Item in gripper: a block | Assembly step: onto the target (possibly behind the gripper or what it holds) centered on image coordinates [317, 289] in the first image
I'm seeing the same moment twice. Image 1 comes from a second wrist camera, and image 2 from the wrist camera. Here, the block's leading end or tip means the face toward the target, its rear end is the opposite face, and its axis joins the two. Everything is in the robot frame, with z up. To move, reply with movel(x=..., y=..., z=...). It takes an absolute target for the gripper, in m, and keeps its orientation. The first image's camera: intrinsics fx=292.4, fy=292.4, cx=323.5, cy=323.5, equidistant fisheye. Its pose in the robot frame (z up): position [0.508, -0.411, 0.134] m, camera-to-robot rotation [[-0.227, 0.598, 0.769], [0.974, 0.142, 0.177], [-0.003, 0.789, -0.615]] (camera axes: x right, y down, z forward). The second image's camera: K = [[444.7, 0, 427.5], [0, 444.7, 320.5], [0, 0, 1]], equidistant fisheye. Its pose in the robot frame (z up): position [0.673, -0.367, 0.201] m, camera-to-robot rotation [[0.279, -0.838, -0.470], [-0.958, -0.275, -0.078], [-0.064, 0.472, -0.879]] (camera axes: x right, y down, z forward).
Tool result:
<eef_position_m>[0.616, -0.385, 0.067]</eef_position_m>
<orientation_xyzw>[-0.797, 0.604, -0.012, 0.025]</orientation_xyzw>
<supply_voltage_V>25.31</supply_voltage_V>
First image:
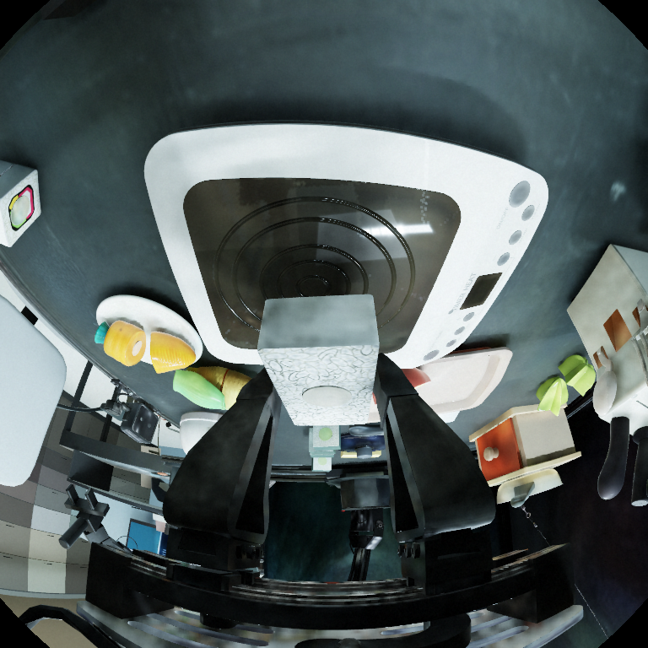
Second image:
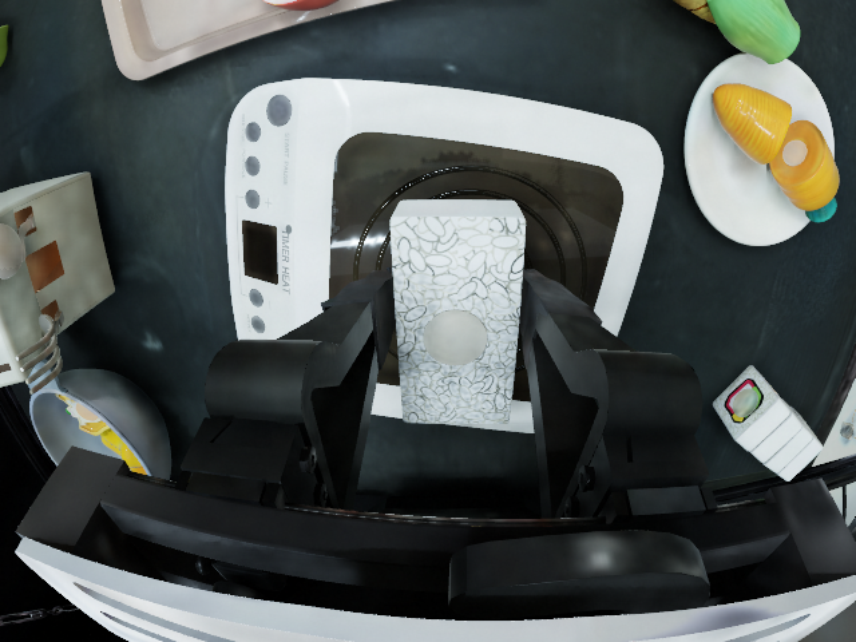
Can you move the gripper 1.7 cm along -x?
movel(x=0.599, y=-0.385, z=0.067)
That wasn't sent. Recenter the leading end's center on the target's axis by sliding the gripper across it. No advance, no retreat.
movel(x=0.611, y=-0.390, z=0.067)
